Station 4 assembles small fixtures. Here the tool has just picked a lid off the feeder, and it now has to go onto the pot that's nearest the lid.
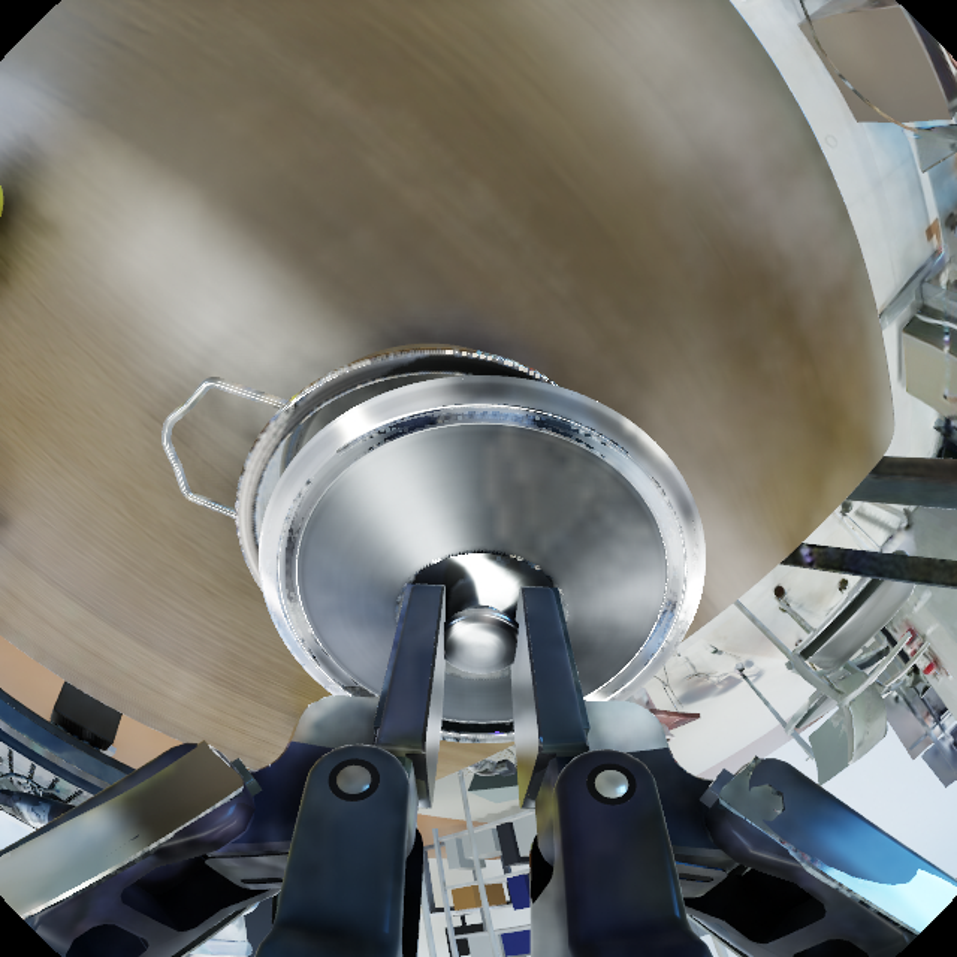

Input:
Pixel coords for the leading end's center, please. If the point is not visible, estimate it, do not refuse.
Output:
[481, 609]
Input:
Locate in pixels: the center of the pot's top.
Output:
[433, 549]
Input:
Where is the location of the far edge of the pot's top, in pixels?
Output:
[457, 661]
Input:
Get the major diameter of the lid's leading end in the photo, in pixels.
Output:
433
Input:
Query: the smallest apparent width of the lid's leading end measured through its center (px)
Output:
357
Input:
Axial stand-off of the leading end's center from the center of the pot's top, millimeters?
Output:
21.4 mm
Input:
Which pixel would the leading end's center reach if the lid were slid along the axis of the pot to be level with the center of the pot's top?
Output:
[467, 545]
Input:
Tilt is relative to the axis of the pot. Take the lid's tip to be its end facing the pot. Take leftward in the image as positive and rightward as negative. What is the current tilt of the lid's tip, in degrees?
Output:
-9°
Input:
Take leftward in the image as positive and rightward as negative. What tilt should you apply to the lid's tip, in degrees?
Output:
9°
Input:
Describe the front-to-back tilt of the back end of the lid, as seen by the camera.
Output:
Leaning toward the camera
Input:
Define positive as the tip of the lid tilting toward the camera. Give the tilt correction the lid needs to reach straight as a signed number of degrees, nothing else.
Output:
11
